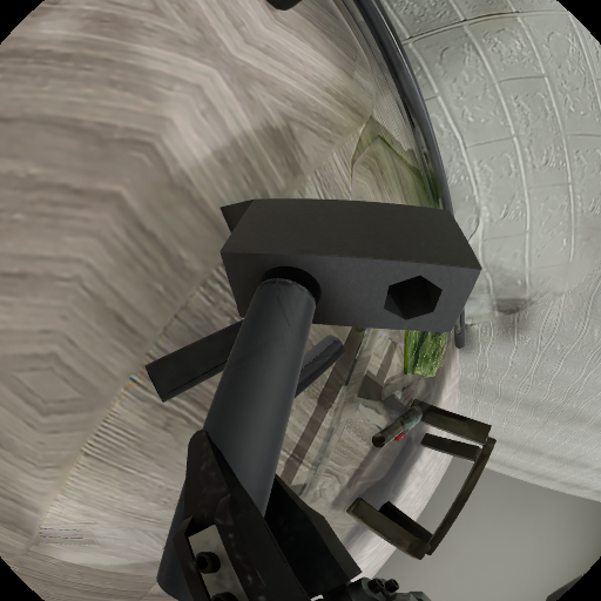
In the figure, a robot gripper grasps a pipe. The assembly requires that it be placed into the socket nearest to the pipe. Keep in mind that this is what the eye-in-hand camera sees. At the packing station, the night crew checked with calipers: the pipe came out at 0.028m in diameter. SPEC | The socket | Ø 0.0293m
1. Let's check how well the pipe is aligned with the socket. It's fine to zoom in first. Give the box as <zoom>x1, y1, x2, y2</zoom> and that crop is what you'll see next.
<zoom>130, 230, 460, 560</zoom>
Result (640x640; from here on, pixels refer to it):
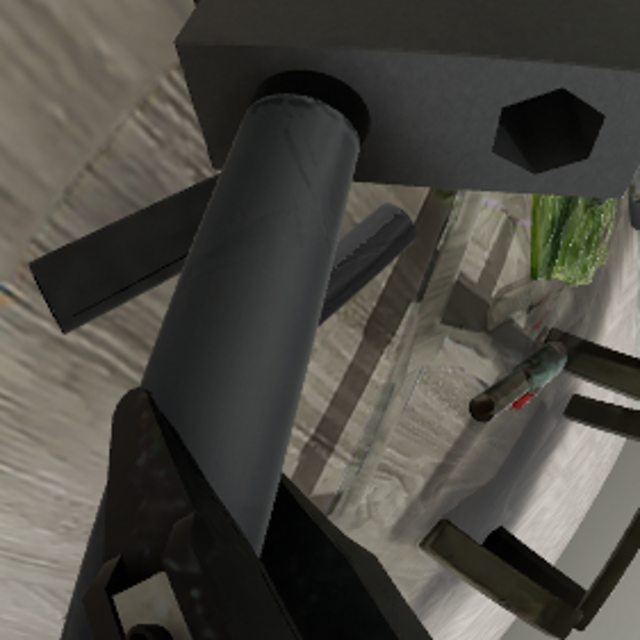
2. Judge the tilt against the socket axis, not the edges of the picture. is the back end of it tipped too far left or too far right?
left
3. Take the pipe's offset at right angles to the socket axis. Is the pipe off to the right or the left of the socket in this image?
The left
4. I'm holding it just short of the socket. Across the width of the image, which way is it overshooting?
To the left.
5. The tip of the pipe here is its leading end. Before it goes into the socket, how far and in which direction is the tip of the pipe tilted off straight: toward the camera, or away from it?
5° toward the camera
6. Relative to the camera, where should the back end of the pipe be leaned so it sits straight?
Toward the camera
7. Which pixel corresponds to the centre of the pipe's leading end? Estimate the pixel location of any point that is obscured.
(301, 135)
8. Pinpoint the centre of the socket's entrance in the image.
(309, 118)
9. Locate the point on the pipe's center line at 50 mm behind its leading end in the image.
(237, 337)
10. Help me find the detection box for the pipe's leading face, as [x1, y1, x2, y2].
[244, 92, 359, 171]
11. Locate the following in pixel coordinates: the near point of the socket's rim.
(321, 72)
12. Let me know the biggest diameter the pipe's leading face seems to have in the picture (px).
119 px
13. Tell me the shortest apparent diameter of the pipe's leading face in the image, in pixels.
74 px
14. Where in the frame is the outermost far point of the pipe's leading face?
(292, 168)
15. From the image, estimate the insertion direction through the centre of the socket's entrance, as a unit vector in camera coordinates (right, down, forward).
[0.15, -0.71, 0.69]
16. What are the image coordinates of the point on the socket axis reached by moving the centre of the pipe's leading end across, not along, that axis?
(305, 132)
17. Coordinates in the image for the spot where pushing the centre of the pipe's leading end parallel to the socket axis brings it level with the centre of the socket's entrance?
(304, 121)
